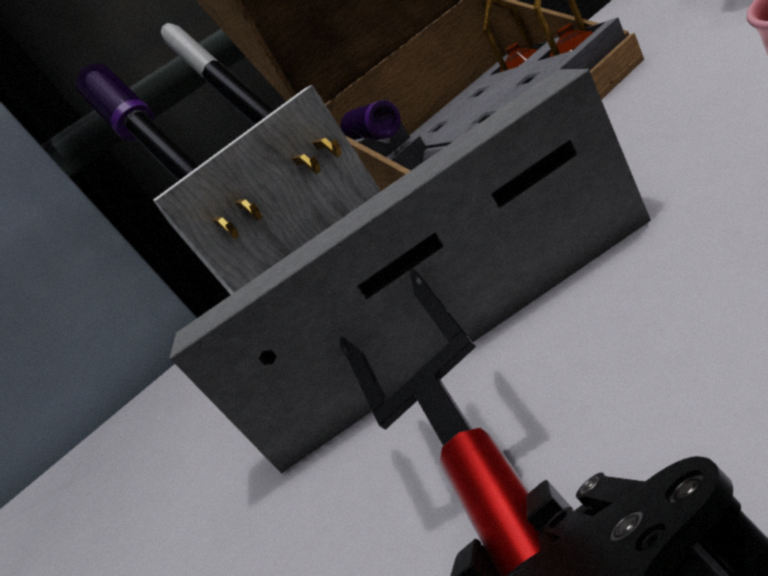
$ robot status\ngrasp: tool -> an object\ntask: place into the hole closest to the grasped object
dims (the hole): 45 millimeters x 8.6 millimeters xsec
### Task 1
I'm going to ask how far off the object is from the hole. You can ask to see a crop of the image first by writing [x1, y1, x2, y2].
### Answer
[180, 100, 600, 520]
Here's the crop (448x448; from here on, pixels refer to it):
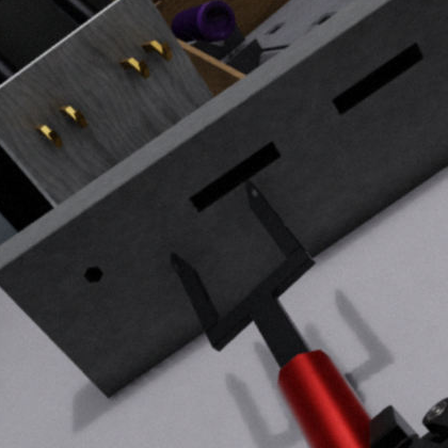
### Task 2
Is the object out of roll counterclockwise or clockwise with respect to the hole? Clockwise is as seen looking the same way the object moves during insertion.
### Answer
Counterclockwise
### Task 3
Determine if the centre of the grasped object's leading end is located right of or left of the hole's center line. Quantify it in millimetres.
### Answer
Left, 17.6 mm
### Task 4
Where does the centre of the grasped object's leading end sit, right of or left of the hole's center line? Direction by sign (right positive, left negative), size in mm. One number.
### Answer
-17.6
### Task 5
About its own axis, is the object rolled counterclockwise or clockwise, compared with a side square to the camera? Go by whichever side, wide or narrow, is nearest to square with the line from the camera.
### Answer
Counterclockwise
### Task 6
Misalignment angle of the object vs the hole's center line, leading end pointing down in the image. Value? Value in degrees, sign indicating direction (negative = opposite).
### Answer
-11
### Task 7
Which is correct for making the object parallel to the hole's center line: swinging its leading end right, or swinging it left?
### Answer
Right
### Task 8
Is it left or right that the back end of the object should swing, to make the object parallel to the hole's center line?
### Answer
Left
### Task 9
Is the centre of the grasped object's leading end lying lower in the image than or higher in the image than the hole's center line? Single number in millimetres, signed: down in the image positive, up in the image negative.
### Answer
6.9
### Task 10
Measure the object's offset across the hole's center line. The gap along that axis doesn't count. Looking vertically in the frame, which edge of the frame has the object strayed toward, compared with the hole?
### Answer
The bottom edge
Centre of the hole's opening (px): [235, 177]
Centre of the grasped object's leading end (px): [211, 220]
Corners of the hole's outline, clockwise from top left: [188, 198], [272, 140], [281, 156], [198, 213]
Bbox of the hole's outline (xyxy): [188, 140, 281, 213]
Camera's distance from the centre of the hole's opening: 26.8 cm
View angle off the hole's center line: 23 deg
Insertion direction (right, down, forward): [-0.22, -0.34, 0.91]
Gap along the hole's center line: 30.2 mm
